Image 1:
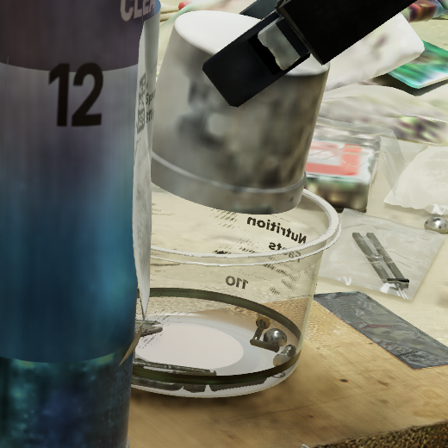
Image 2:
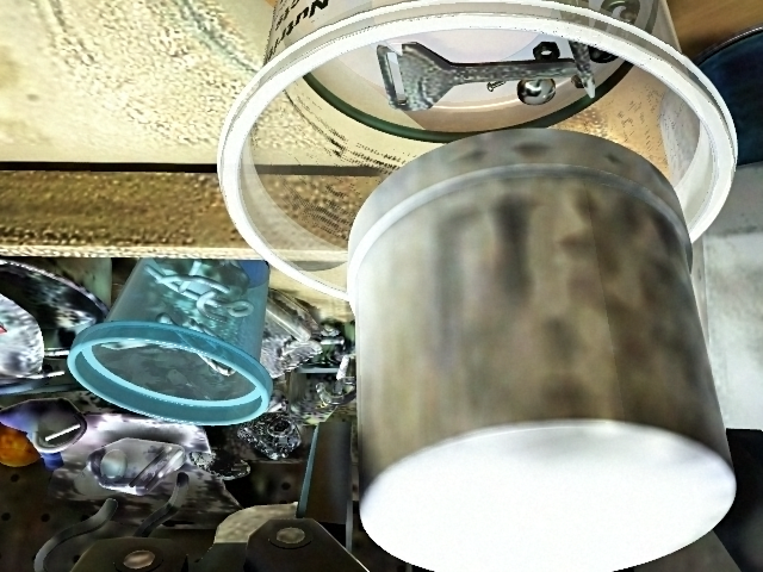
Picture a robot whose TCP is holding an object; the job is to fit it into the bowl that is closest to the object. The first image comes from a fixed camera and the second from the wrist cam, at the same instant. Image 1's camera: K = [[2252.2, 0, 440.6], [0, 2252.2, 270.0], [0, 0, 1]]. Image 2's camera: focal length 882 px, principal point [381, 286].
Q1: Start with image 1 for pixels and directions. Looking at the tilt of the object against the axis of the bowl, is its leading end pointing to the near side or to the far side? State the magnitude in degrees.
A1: far side, 3°
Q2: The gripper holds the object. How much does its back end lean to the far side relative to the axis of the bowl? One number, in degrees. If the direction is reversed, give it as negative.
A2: -3
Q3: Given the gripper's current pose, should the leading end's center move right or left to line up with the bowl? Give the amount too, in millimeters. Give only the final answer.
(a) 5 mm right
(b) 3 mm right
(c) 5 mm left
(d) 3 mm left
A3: c
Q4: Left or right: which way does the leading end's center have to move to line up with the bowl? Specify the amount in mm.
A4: left, 5 mm
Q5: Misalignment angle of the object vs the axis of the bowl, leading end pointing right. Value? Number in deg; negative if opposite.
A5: -9
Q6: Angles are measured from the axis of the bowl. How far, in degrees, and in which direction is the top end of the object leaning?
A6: 9° to the right
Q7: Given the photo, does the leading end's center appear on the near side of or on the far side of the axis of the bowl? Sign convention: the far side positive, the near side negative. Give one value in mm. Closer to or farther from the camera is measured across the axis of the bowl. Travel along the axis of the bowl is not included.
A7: -10
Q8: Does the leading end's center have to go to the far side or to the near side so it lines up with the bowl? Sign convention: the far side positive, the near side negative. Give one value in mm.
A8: 10
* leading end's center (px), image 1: [216, 175]
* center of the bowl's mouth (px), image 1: [199, 207]
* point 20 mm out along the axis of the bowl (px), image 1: [204, 161]
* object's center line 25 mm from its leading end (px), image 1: [232, 119]
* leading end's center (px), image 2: [512, 253]
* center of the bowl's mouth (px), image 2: [467, 202]
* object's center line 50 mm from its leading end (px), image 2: [540, 467]
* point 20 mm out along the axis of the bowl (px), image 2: [468, 278]
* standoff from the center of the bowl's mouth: 17 mm
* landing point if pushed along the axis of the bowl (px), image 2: [509, 186]
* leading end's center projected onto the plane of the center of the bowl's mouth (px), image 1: [212, 216]
